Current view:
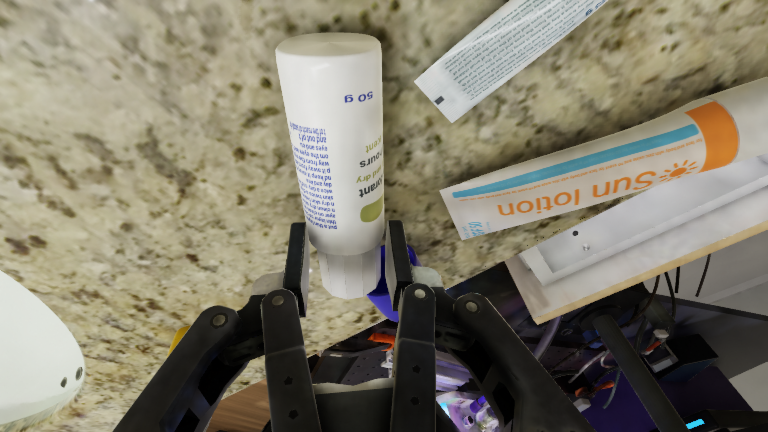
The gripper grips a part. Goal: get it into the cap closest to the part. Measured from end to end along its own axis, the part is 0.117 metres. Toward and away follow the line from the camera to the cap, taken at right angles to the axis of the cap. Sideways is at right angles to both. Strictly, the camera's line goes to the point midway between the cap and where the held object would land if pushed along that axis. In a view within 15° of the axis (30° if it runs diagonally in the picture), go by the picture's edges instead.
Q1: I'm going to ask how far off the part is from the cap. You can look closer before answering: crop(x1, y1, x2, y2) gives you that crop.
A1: crop(90, 10, 500, 420)
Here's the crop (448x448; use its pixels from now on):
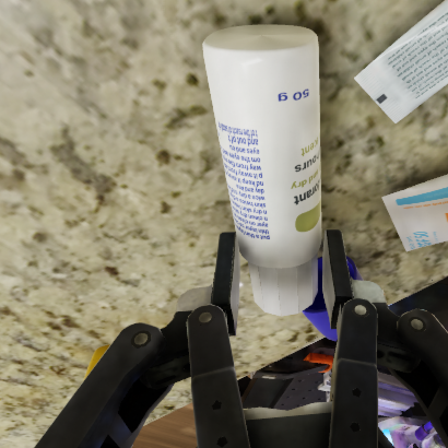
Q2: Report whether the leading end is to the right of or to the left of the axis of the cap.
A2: Left
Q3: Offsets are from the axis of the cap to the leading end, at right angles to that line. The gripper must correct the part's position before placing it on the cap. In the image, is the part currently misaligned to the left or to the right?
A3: To the left
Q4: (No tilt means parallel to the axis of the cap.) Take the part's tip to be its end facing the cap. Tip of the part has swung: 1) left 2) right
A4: 1
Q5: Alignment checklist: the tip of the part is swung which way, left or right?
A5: left
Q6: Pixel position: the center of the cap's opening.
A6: (324, 281)
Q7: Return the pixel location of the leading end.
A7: (285, 290)
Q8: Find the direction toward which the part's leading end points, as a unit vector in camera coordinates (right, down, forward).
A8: [0.00, 0.78, 0.62]
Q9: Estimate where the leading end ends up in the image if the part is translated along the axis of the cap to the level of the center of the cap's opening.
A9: (295, 302)
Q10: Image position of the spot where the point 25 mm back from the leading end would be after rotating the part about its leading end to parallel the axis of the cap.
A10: (260, 260)
